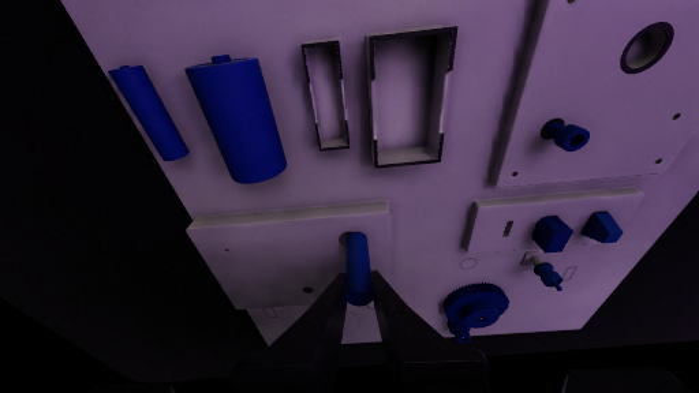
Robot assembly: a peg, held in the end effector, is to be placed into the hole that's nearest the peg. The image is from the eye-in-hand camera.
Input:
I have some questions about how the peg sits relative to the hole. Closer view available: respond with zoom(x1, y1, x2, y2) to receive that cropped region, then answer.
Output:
zoom(290, 210, 430, 350)
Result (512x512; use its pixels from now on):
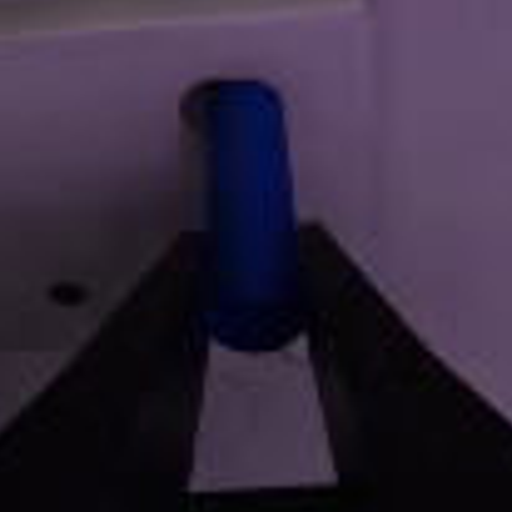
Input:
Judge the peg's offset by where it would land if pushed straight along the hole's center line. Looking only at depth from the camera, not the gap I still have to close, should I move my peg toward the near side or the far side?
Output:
Toward the far side.
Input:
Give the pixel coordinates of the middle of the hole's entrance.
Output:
(219, 109)
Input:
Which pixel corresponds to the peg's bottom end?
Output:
(244, 106)
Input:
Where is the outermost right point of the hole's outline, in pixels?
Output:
(259, 108)
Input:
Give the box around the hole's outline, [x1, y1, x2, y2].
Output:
[179, 79, 258, 138]
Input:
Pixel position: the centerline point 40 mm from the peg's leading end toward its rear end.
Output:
(254, 276)
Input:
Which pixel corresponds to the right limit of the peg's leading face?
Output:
(283, 105)
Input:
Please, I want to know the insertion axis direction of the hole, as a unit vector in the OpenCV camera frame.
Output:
[-0.01, -0.56, 0.83]
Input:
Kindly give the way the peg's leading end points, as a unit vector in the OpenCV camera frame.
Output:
[-0.02, -0.57, 0.82]
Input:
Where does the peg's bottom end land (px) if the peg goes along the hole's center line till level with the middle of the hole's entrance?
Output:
(244, 100)
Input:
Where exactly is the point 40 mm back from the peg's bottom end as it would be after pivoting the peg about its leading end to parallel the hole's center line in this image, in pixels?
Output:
(253, 276)
